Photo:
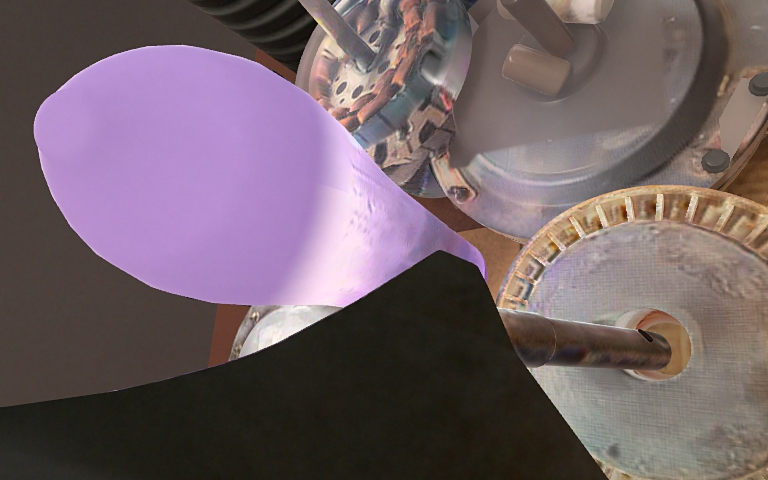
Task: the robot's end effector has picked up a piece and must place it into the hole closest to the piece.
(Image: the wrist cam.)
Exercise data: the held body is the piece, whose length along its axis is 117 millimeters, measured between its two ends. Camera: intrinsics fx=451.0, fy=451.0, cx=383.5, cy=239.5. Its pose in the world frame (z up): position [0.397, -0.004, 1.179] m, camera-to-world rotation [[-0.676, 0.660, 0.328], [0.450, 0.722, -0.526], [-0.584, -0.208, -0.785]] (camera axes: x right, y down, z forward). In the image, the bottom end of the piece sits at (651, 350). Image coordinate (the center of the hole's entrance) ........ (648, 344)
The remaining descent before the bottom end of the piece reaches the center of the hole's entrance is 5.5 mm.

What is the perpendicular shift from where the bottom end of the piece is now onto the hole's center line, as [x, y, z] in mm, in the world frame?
[-0.4, -3.0, 0.0]
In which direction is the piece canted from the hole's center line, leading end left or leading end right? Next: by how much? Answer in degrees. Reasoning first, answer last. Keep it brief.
Leading end at (651, 350)
50 mm back along its center line: (571, 343)
If it were straight, that would be at (630, 348)
The difference has a component of 60.3 px left
At about 3.67 px/mm, that's 60.3 / 3.67 = 16.4 mm
Its tail end leans asin(16.4 / 50) = 19° that way, so its leading end points right
=> Right, 19°
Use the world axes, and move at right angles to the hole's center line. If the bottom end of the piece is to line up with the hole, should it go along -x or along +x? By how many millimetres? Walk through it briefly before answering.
Move right ≈ -1.3 mm, along [-0.83, 0.55, 0.00]
Move toward the bottom of the picture ≈ -2.7 mm, along [0.55, 0.83, 0.00]
x: -1.3 × -0.83 + -2.7 × 0.55 = -0.4 mm
=> -x, 0.4 mm
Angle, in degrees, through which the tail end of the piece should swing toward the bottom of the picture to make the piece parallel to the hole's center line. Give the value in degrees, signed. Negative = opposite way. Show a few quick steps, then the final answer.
Leading end at (651, 350)
50 mm back along its center line: (571, 343)
If it were straight, that would be at (630, 348)
The difference has a component of 6.1 px toward the top of the picture
At about 3.51 px/mm, that's 6.1 / 3.51 = 1.7 mm
Its tail end leans asin(1.7 / 50) = 2° that way, so its leading end points toward the bottom of the picture
=> +2
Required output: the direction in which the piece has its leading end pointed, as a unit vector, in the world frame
[-0.25, 0.21, -0.94]
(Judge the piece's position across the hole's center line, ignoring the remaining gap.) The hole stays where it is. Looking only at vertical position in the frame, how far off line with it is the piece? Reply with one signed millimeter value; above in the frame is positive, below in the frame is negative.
-2.7 mm
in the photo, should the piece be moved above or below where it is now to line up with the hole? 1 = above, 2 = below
1
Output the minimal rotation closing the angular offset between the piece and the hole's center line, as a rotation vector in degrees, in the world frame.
[-12, -15, 0]
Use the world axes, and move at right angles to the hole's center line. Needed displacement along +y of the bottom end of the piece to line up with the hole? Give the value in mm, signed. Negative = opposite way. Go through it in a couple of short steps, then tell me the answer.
Move right ≈ -1.3 mm, along [-0.83, 0.55, 0.00]
Move toward the bottom of the picture ≈ -2.7 mm, along [0.55, 0.83, 0.00]
y: -1.3 × 0.55 + -2.7 × 0.83 = -3.0 mm
=> -3.0
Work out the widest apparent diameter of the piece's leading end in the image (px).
42 px
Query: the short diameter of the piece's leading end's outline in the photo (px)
37 px
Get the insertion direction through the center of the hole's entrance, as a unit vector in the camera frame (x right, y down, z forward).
[0.58, 0.21, 0.78]
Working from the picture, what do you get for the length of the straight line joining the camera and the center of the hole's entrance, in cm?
20.3 cm
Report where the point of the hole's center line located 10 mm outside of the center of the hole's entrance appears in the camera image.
(644, 343)
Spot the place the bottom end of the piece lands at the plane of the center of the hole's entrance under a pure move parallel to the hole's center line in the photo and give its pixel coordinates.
(653, 351)
